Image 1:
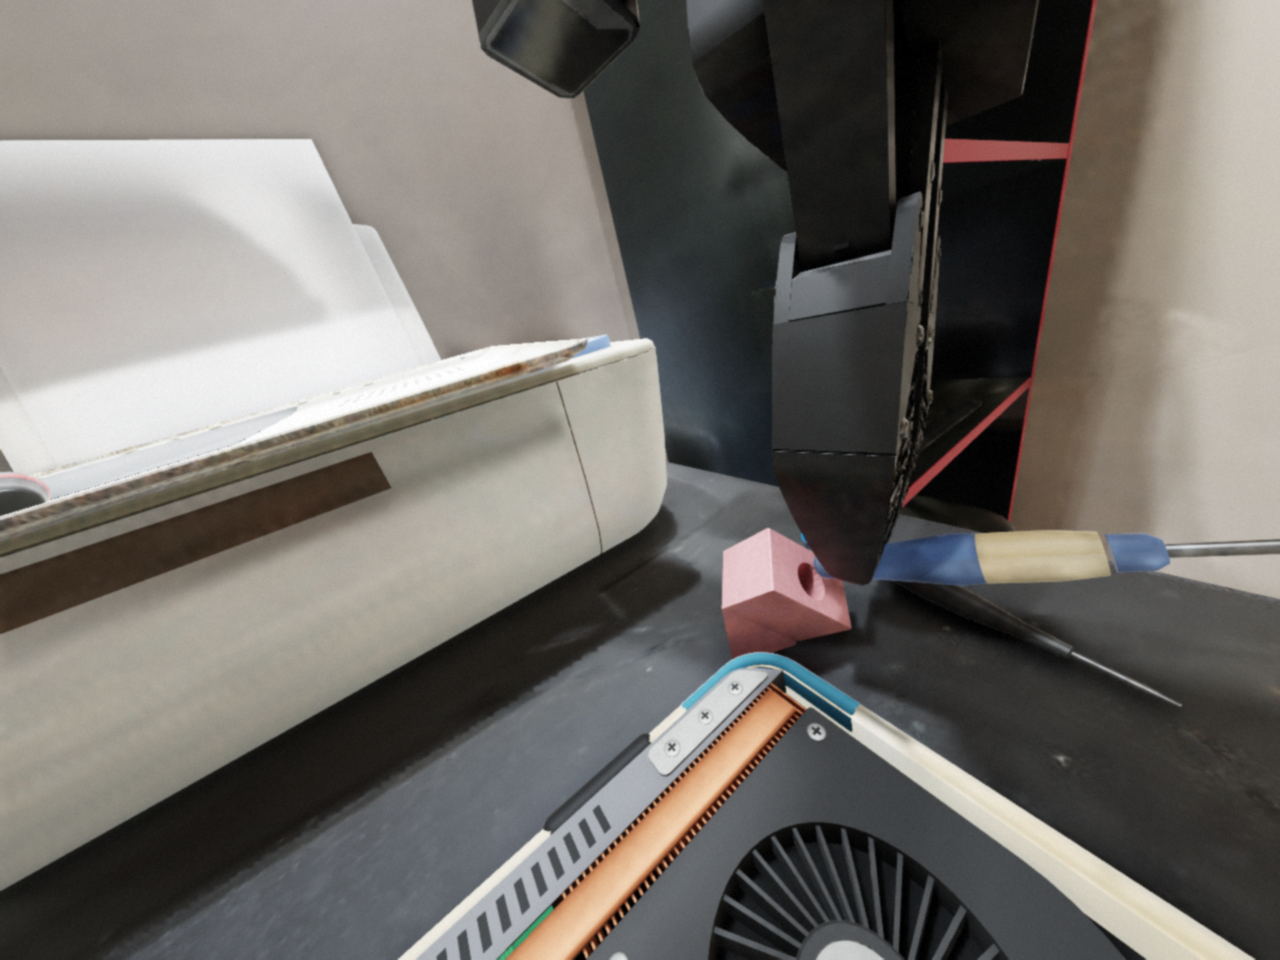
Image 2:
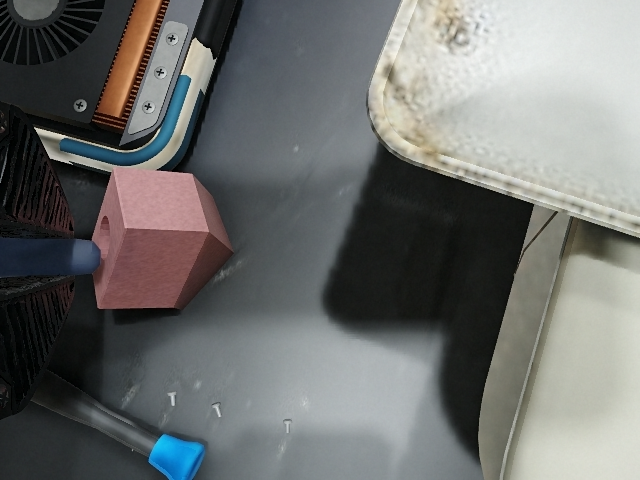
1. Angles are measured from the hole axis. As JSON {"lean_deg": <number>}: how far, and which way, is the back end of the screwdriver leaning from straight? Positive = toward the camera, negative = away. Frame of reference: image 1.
{"lean_deg": -7}
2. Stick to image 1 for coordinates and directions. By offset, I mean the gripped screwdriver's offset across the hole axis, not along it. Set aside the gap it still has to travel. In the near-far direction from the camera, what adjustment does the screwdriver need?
Move it nearer the camera.
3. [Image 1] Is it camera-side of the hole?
No.
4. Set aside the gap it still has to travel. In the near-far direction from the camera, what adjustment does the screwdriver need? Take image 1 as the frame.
Move it nearer the camera.
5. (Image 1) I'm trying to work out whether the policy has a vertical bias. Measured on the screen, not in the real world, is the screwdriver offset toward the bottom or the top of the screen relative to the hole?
Top
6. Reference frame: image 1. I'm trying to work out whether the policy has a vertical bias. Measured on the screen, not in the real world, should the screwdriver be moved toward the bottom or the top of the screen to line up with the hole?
Bottom
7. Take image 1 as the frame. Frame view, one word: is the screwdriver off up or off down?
up
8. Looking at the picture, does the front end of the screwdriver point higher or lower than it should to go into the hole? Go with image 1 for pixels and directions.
higher
